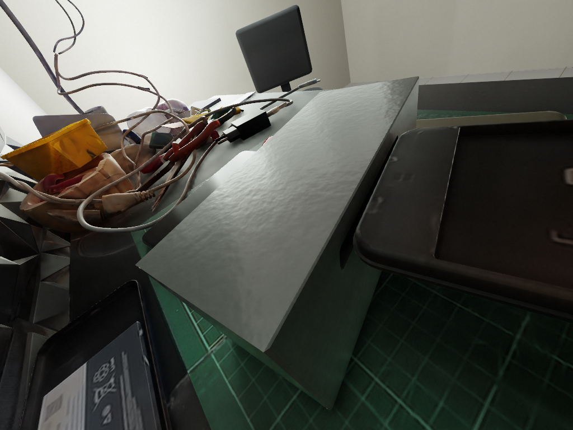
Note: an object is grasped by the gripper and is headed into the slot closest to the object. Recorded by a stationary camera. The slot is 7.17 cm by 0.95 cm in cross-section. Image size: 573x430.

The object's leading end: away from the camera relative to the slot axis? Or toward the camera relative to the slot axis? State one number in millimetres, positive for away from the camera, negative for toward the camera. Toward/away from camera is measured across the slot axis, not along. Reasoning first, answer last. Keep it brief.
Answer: Leading end at [377, 181], slot at [375, 189]
Gap along the axis ≈ 1.4 mm
Pushed straight in, it lands at [373, 181]
Its miss has a component of 3.0 px toward the camera
Scale that way ≈ 0.73 px/mm
Offset = 3.0 / 0.73 = 4.1 mm
So: -4.1

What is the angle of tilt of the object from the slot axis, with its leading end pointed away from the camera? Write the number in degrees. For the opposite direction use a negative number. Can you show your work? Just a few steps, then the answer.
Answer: If it were straight, the object would be seen about 76° from end-on
It's seen about 76° from end-on
Its rear end leans 76 - 76 = 0°
So: 0

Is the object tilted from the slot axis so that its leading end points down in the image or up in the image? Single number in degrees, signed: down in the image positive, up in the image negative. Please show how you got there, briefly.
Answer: Leading end at [377, 181]
30 mm back along its center line: [484, 188]
If it were straight, that would be at [483, 190]
The difference has a component of 1.3 px up in the image
At about 3.52 px/mm, that's 1.3 / 3.52 = 0.4 mm
Its rear end leans asin(0.4 / 30) = 1° that way, so its leading end points down in the image
So: 1

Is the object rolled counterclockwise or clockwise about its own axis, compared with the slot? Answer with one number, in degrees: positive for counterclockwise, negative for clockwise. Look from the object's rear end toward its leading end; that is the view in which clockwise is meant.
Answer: 1
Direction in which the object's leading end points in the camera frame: [-0.81, -0.15, 0.57]
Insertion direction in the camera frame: [-0.80, -0.17, 0.57]
